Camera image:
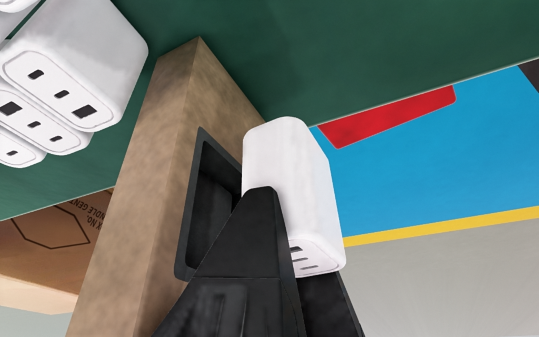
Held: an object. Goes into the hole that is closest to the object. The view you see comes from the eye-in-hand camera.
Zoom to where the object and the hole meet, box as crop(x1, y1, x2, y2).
crop(80, 17, 400, 337)
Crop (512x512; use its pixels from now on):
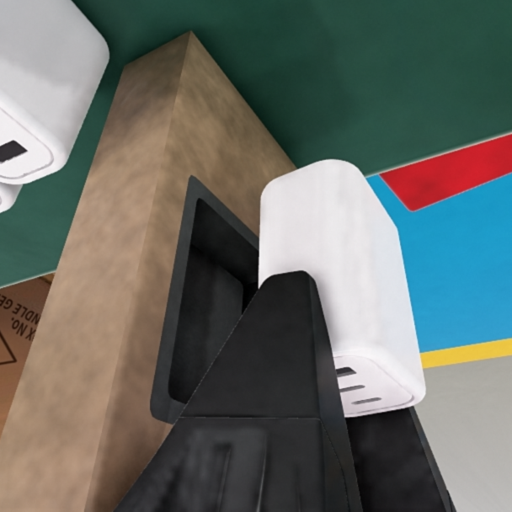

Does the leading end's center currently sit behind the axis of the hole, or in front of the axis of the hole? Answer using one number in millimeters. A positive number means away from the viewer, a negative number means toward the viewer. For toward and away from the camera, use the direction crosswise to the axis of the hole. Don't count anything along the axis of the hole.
2.3

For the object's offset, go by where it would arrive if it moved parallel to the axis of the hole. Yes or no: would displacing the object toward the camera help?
Yes

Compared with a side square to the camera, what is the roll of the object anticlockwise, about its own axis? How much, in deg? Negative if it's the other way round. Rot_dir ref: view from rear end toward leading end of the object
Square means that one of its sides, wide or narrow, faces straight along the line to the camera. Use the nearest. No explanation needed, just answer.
-31

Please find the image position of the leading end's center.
x=289, y=305

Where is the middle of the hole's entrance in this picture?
x=239, y=320

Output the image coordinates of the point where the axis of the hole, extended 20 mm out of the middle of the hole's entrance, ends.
x=302, y=304

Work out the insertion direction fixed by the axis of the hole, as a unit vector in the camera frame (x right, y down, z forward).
[-0.89, 0.26, 0.38]

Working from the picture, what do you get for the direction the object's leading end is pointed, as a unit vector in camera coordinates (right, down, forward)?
[-0.88, 0.30, 0.37]

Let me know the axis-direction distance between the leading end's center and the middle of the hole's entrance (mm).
15.2

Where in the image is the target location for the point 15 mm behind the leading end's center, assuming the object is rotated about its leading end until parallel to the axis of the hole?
x=340, y=293

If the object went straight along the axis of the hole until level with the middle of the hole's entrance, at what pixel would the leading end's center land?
x=242, y=317
